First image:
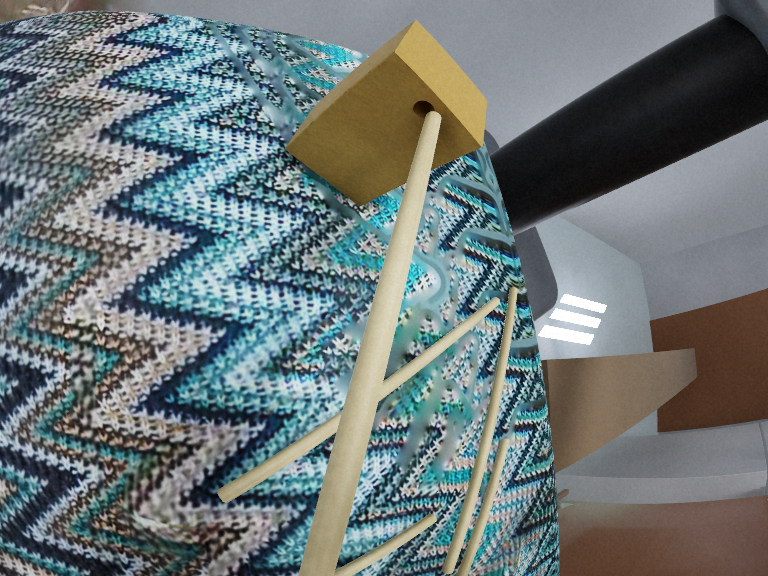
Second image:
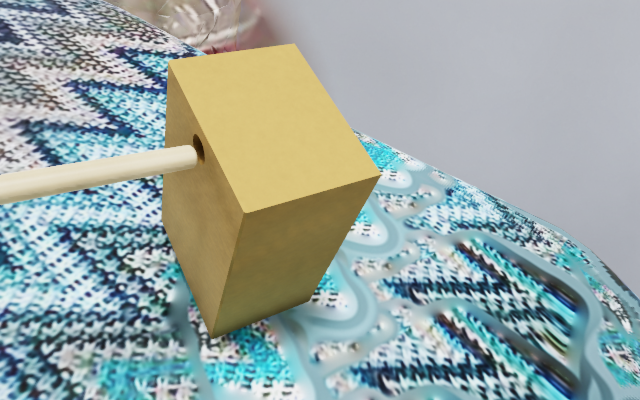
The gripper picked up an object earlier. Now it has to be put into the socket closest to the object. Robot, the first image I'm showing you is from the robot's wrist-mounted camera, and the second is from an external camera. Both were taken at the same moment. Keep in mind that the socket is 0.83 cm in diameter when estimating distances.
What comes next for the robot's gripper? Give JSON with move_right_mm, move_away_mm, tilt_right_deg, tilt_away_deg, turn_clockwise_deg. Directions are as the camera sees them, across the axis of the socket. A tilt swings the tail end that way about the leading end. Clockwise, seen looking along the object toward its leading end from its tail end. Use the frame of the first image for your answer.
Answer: {"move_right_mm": -4.5, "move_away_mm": 0.1, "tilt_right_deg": -1, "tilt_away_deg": 3, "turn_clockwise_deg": 0}
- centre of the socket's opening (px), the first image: [423, 109]
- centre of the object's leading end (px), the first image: [433, 116]
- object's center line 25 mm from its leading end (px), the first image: [424, 154]
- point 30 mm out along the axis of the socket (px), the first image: [407, 157]
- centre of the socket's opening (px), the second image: [198, 149]
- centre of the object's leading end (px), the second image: [194, 155]
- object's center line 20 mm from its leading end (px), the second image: [113, 170]
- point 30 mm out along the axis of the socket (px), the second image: [78, 175]
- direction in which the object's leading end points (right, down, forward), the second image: [0.84, -0.21, 0.50]
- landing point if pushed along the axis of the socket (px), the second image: [204, 153]
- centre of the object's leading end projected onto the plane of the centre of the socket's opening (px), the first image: [434, 112]
